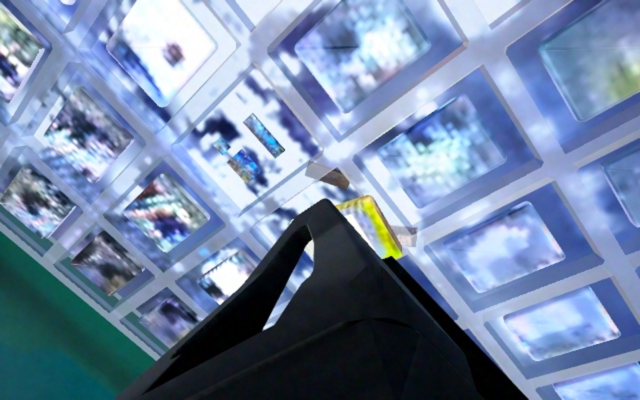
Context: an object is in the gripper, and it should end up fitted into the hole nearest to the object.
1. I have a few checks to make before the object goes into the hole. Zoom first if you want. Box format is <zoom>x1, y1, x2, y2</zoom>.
<zoom>230, 10, 560, 340</zoom>
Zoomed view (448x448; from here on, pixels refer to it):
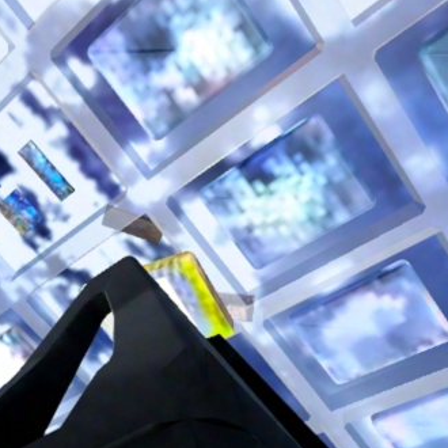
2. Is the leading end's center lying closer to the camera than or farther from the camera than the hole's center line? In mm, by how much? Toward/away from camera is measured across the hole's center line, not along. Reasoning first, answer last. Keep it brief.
Leading end at (157, 302), hole at (121, 306)
Gap along the axis ≈ 5.3 mm
Pushed straight in, it lands at (160, 292)
Its miss has a component of 25.0 px closer to the camera
Scale that way ≈ 3.02 px/mm
Offset = 25.0 / 3.02 = 8.3 mm
Answer: 8.3 mm closer
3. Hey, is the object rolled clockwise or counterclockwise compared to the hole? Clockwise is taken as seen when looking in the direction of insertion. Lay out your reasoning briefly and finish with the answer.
Across its leading end, its midline runs from (106, 317) to (215, 286)
Matched to the hole, that would run from (113, 324) to (208, 277)
So it's rolled about 11° clockwise
Answer: Clockwise
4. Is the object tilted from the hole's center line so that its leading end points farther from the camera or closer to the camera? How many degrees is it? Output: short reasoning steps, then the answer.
Leading end at (157, 302)
10 mm back along its center line: (151, 331)
If it were straight, that would be at (152, 324)
The difference has a component of 6.4 px farther from the camera
At about 3.32 px/mm, that's 6.4 / 3.32 = 1.9 mm
Its tail end leans asin(1.9 / 10) = 11° that way, so its leading end points closer to the camera
Answer: 11 degrees closer
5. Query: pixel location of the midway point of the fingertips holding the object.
(151, 303)
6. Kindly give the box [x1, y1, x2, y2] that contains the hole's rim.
[23, 212, 229, 382]
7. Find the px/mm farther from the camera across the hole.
2.9
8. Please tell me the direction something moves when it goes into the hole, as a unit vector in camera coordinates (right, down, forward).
[0.20, -0.45, 0.87]
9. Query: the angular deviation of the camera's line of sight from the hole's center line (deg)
35
